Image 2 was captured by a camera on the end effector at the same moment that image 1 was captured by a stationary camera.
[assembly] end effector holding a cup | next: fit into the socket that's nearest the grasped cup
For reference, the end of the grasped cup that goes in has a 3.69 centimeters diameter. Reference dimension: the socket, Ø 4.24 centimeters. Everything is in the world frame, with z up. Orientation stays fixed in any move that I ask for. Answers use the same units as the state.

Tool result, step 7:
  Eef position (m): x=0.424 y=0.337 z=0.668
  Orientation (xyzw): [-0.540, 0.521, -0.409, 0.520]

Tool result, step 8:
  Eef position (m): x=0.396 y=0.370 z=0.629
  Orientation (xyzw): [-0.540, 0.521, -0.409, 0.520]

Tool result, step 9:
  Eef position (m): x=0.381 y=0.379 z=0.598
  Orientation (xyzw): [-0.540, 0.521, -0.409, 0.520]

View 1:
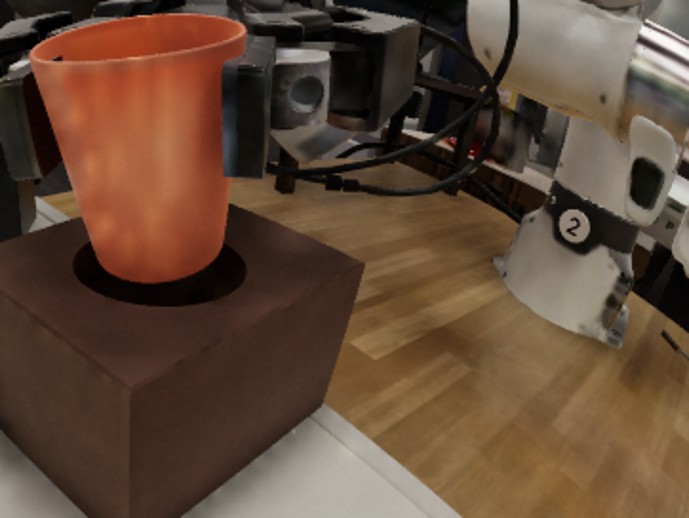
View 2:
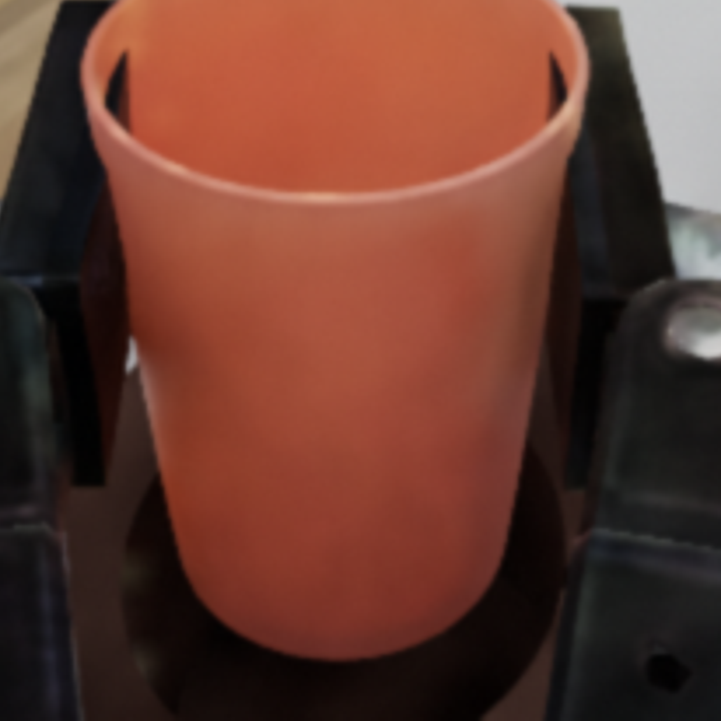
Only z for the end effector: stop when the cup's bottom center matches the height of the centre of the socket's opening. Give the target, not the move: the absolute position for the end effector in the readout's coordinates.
x=0.381 y=0.379 z=0.594
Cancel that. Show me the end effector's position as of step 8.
x=0.396 y=0.370 z=0.629
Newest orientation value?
[-0.540, 0.521, -0.409, 0.520]
